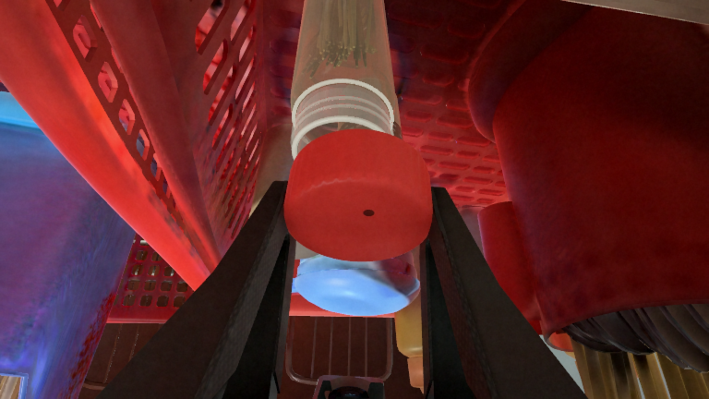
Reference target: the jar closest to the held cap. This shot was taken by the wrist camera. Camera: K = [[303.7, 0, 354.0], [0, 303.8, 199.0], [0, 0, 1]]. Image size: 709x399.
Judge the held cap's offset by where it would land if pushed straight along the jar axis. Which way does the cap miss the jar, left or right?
right
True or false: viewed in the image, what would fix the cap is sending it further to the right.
False
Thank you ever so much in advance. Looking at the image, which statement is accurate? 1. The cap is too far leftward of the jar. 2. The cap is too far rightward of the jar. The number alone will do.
2
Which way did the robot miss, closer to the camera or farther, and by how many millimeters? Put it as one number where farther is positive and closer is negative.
-1.9 mm
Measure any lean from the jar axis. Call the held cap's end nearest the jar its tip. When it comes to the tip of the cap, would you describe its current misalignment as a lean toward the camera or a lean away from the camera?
Away
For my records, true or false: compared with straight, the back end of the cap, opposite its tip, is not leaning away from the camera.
True
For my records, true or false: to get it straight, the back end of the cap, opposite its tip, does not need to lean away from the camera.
False
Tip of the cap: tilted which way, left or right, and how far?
3.2° to the right
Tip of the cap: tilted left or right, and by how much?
Right by 3.2°
